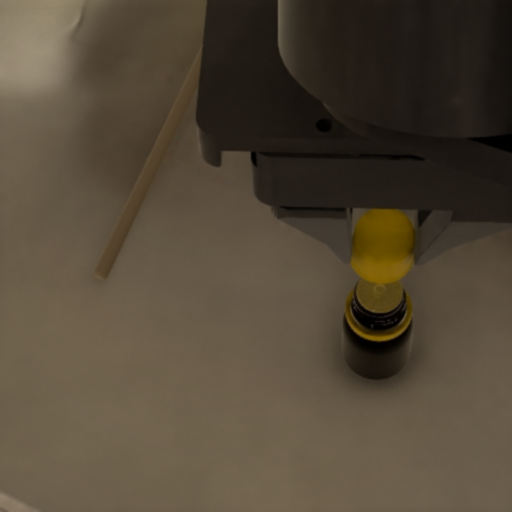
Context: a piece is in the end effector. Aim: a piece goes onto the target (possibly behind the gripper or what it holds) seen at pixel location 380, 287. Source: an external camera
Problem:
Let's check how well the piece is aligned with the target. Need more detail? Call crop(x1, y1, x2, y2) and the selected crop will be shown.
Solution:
crop(320, 180, 450, 310)
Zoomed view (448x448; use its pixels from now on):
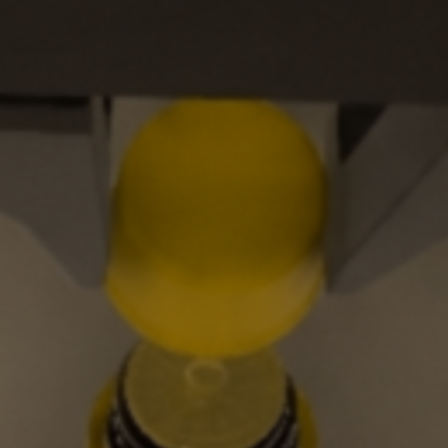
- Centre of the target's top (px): (206, 368)
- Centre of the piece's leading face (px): (211, 247)
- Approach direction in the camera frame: [0.06, 0.49, 0.87]
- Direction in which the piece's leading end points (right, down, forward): [0.05, 0.28, 0.96]
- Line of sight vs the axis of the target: 28 degrees
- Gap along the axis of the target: 10.6 mm
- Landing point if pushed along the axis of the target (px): (208, 301)
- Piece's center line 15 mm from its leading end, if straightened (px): (216, 166)
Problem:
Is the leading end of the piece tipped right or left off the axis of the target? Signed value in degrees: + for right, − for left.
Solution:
-2
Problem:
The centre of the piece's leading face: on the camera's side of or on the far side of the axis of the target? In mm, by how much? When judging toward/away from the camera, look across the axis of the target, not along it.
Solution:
Far side, 7.4 mm
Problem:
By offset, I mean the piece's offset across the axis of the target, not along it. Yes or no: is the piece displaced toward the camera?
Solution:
No
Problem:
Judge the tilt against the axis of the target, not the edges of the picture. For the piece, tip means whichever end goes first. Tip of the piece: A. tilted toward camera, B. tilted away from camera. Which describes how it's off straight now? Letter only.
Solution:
B
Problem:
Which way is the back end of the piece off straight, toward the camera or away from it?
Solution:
Toward the camera, by 14°.
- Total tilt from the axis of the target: 14 degrees
